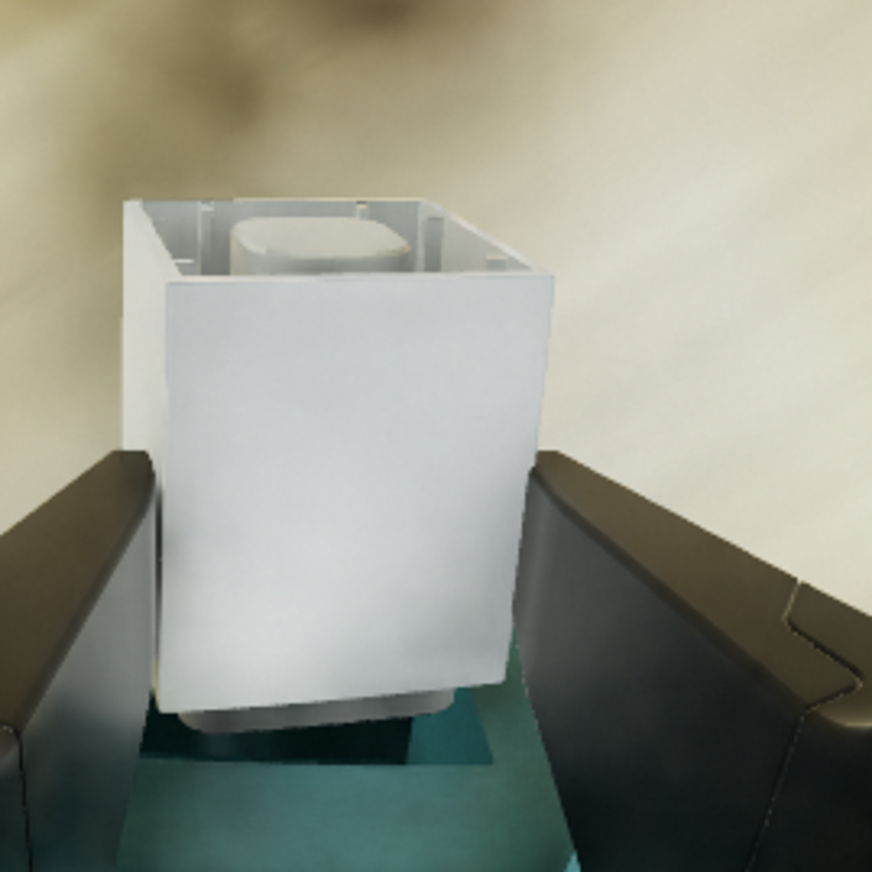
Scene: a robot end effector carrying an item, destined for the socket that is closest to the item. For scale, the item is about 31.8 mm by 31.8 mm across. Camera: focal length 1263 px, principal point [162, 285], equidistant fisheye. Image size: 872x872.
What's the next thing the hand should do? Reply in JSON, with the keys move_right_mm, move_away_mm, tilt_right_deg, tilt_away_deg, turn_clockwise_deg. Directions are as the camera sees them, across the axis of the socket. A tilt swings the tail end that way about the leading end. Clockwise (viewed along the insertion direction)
{"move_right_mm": -0.3, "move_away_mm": 0.2, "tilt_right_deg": 2, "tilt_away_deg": 0, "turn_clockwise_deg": 9}
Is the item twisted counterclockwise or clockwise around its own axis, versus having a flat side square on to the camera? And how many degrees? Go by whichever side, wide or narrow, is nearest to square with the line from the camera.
counterclockwise, 15 degrees
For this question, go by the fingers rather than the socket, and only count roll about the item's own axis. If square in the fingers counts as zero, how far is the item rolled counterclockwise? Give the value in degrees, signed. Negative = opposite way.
10
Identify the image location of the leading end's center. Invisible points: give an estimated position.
[295, 653]
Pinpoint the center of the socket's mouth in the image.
[291, 660]
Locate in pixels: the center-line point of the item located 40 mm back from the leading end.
[318, 266]
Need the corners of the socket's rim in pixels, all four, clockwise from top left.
[127, 570], [434, 582], [495, 765], [105, 755]
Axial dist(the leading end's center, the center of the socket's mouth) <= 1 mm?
yes
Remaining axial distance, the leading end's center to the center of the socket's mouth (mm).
1 mm
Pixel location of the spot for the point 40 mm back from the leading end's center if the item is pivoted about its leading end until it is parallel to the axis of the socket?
[331, 267]
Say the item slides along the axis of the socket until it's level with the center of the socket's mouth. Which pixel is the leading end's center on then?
[294, 661]
